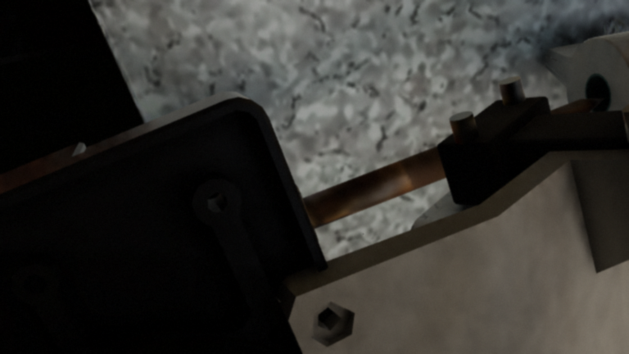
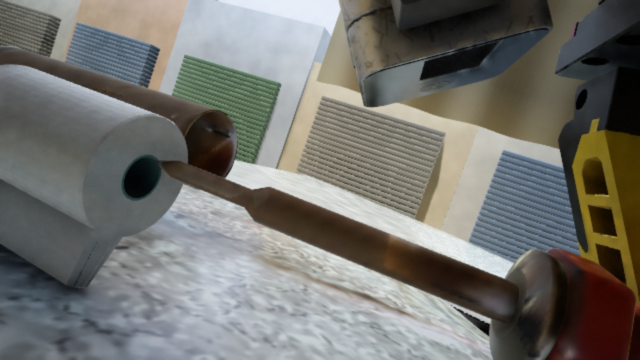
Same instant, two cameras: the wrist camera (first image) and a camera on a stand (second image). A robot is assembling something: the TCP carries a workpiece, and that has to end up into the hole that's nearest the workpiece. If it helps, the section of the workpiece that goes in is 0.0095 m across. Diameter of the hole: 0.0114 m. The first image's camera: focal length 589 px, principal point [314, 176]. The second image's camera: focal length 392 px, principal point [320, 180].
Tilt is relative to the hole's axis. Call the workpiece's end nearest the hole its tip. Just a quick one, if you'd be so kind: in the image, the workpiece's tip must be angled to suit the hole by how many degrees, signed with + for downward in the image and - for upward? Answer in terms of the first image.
+10°

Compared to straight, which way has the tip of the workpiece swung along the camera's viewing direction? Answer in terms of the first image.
Toward the camera

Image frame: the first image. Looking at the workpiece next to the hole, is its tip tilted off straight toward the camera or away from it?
Its tip is tilted off toward the camera.

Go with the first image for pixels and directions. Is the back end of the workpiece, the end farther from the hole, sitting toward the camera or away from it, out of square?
Away from it

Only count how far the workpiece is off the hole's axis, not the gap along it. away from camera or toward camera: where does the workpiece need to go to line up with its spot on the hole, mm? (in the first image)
away from camera, 5 mm

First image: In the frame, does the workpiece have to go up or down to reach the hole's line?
It has to go up in the frame.

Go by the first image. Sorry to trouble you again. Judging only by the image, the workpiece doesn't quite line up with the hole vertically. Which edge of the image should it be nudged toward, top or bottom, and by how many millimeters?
Top, 2 mm
